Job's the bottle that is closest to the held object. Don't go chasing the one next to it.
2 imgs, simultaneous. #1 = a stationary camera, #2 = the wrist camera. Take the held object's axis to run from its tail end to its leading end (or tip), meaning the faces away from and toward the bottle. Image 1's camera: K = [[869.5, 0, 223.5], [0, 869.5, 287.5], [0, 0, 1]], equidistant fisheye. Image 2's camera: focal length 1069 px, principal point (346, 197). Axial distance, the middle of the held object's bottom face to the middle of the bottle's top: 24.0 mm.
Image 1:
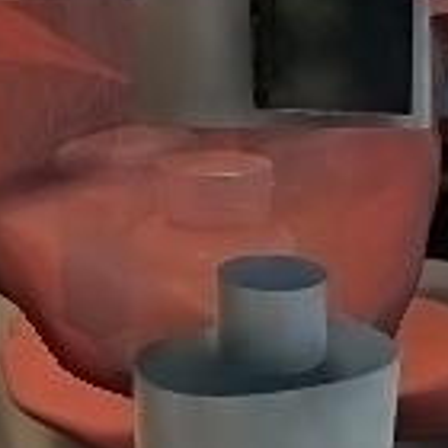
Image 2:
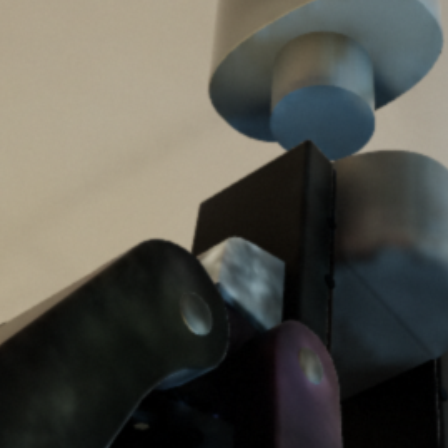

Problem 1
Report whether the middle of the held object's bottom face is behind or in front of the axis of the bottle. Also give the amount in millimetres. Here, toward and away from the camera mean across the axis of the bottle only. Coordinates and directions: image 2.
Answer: behind, 2 mm
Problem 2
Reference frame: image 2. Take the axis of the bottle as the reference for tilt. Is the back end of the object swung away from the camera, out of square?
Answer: No
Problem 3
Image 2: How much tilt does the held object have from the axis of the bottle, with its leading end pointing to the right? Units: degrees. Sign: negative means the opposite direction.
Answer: 3
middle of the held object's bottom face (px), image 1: (286, 125)
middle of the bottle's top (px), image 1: (272, 271)
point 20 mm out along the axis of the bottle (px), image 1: (275, 148)
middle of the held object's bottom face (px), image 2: (335, 241)
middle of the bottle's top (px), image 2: (322, 124)
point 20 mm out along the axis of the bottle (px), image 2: (322, 212)
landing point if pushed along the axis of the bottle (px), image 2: (334, 133)
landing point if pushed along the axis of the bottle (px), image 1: (281, 277)
